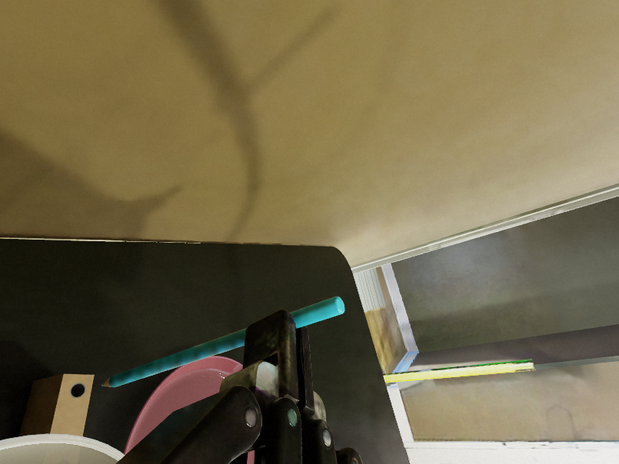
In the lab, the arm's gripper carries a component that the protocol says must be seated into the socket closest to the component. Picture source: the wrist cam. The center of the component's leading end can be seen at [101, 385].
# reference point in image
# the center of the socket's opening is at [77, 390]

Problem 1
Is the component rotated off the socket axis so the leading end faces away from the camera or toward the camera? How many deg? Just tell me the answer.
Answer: 1° toward
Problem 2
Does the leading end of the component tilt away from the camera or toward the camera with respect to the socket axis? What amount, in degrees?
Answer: 1° toward
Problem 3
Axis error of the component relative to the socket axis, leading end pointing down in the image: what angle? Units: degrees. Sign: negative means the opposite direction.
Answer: 4
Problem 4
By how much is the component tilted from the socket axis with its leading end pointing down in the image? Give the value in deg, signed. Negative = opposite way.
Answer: 4
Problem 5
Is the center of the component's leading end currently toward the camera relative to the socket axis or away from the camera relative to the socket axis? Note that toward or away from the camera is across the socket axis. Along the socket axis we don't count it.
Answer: away
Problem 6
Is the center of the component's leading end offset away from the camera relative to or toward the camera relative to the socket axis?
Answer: away
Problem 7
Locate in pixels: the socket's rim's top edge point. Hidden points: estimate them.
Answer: [78, 383]
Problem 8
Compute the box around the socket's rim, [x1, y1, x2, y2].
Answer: [71, 383, 84, 397]
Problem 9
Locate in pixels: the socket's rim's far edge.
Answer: [84, 389]
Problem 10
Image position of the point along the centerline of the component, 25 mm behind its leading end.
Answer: [124, 377]
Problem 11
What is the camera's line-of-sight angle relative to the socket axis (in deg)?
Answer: 23
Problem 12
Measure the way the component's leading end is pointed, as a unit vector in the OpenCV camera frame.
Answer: [-0.81, 0.37, 0.46]
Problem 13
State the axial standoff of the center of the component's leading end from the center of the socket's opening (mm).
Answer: 19.9
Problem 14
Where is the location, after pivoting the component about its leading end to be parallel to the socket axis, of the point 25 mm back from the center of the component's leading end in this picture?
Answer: [123, 381]
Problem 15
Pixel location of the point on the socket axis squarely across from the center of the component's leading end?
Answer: [93, 387]
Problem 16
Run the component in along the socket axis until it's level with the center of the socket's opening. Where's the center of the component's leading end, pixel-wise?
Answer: [86, 388]
